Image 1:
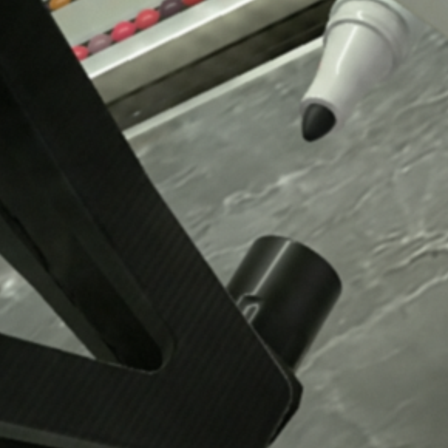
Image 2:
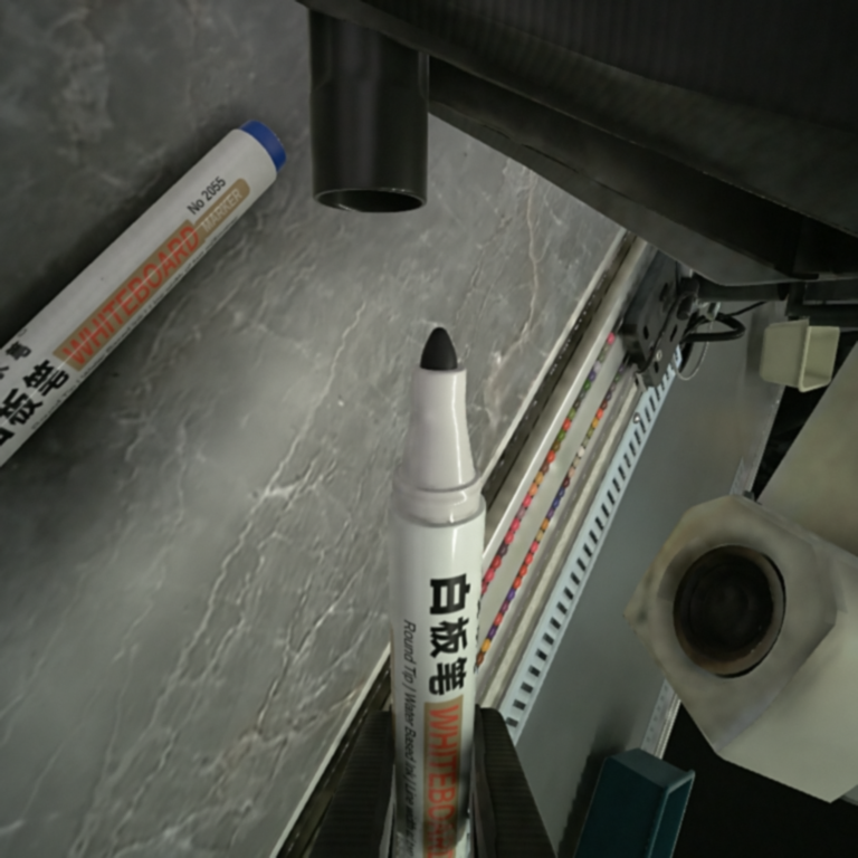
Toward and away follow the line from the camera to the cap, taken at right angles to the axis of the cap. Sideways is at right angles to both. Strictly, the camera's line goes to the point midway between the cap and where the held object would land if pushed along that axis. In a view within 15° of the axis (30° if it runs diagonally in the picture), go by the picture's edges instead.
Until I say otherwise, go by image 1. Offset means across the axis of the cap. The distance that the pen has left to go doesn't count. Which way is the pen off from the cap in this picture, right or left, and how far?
Left, 8.2 mm
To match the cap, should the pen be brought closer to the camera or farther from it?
Farther
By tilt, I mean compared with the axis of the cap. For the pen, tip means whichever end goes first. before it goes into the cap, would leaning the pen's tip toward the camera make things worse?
yes
